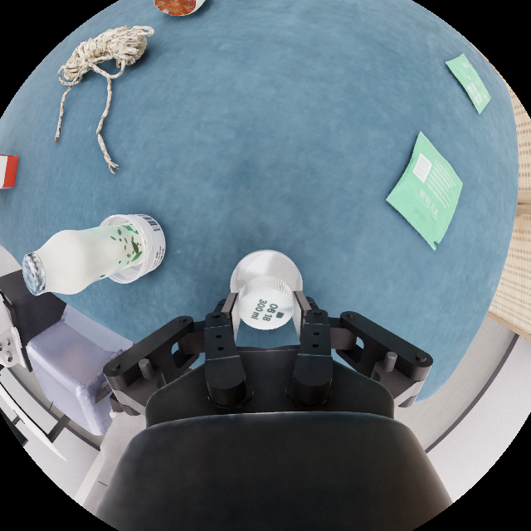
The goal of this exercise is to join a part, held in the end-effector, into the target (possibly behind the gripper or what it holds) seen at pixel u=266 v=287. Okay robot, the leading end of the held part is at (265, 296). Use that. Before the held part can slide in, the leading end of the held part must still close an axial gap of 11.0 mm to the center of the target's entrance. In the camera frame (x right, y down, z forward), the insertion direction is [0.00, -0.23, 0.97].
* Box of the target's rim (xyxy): [231, 252, 301, 319]
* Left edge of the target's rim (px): (231, 287)
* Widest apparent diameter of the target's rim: 70 px
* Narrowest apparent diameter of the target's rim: 66 px
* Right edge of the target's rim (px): (301, 287)
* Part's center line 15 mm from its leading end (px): (266, 309)
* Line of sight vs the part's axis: 38°
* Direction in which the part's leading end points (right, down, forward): [-0.02, -0.49, 0.87]
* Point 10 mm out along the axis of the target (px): (266, 292)
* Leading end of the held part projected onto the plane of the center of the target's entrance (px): (265, 291)
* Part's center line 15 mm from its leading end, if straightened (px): (265, 304)

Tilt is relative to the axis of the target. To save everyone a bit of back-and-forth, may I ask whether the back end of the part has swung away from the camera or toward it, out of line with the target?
Away

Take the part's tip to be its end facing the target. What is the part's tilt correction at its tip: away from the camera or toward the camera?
The tip needs 16° away from the camera.

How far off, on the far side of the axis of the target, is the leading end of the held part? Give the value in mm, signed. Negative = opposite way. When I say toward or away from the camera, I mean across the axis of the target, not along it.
3.4

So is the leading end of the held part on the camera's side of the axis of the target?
No
